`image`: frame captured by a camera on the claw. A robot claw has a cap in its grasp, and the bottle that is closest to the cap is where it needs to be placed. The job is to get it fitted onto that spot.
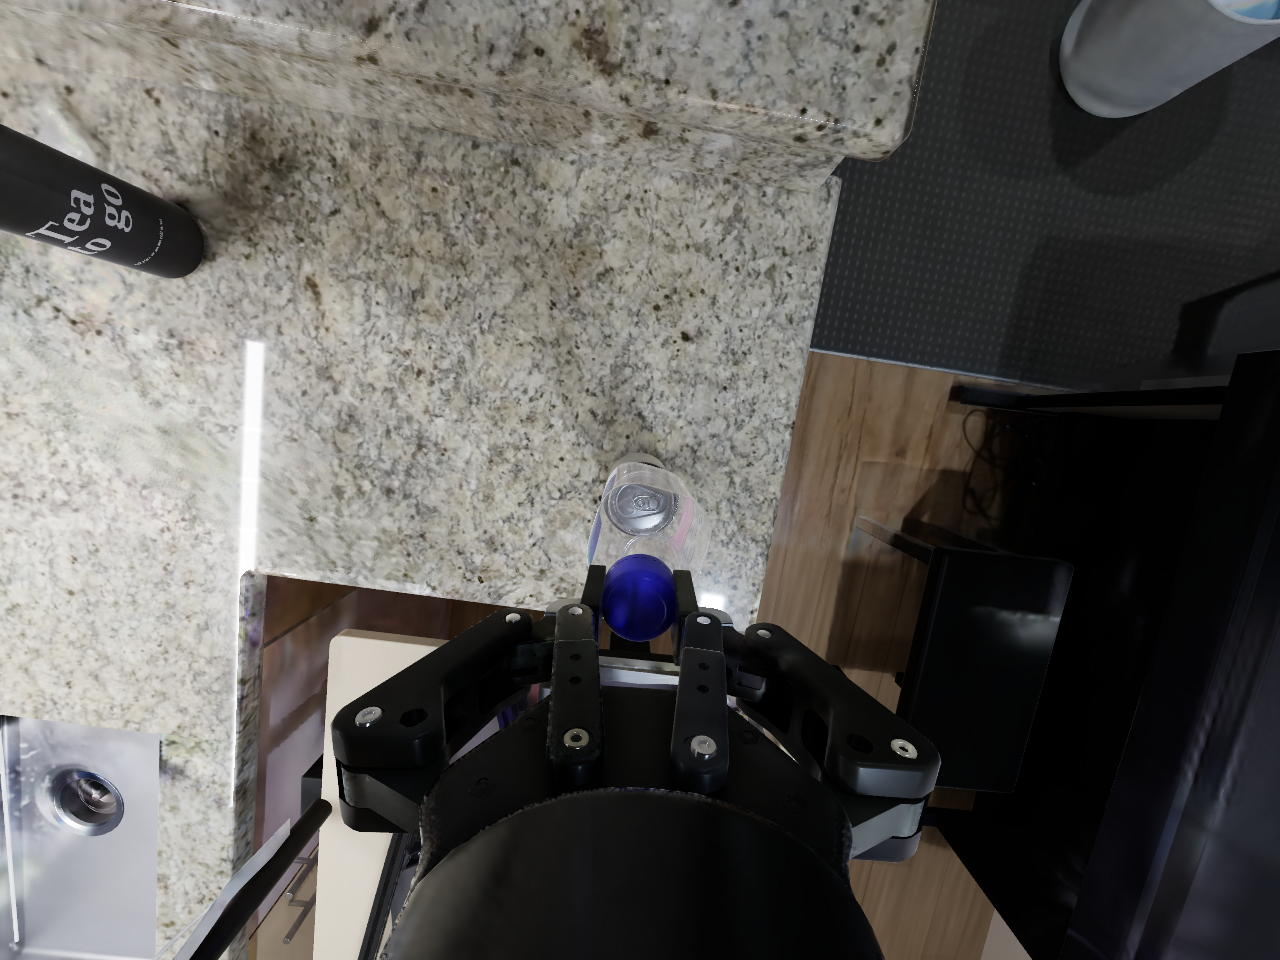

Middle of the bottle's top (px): [654, 579]
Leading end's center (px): [639, 587]
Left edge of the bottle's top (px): [626, 582]
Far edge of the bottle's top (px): [657, 606]
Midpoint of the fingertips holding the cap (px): [639, 588]
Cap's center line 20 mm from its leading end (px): [639, 610]
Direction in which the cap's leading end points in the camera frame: [0.01, -0.20, 0.98]
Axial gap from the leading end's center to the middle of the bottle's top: 10.0 mm
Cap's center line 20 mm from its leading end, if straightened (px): [640, 607]
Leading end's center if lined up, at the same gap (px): [656, 587]
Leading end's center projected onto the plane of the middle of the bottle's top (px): [639, 579]

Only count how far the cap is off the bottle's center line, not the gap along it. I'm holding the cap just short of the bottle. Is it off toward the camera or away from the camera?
It's off toward the camera.

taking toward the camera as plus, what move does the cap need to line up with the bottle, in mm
-0.8 mm

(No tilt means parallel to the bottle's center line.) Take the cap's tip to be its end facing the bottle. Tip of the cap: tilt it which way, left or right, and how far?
2.1° to the left

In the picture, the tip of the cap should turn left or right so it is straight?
left

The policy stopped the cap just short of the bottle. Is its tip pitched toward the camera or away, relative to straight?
Its tip is pitched toward the camera.

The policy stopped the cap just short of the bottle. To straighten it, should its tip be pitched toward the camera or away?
Its tip should be pitched away from the camera.
